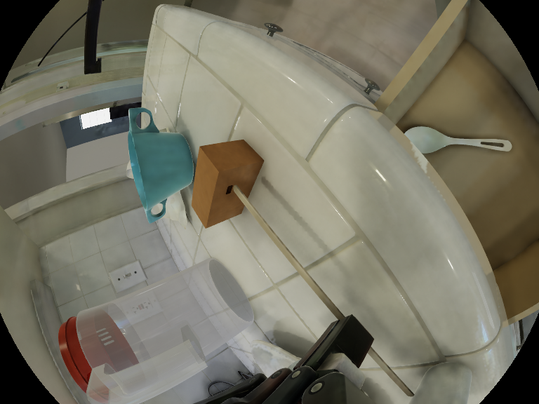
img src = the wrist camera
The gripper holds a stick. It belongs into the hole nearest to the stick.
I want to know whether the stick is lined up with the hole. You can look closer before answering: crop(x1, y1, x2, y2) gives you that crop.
crop(200, 140, 300, 240)
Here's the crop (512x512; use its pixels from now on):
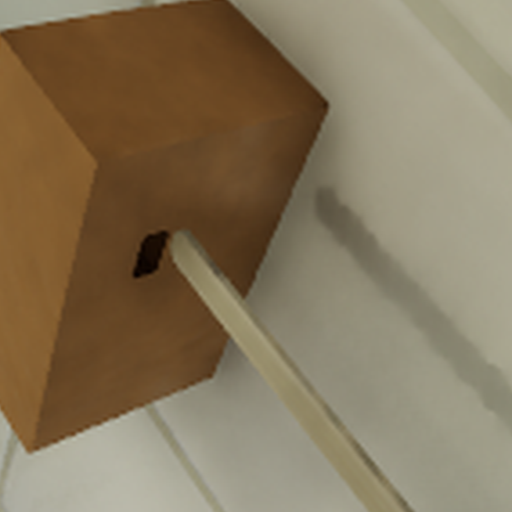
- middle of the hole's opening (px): x=150, y=254
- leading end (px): x=176, y=239
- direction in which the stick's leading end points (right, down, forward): [-0.60, -0.71, 0.36]
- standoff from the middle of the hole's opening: 3.2 mm
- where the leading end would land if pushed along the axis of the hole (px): x=162, y=221
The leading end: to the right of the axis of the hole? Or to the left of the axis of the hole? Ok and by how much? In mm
3.7 mm right
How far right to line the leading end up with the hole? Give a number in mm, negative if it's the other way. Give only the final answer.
-3.7
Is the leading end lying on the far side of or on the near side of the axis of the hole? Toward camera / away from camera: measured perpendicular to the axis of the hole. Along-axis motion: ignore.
near side
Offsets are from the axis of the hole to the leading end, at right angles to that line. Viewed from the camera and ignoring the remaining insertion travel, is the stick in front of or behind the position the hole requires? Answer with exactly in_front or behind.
in_front
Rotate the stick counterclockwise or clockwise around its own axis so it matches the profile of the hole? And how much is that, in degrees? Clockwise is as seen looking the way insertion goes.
Hard to tell from this view: probably between 23.0° clockwise and 15.0° counterclockwise. A closer look or another angle would help.
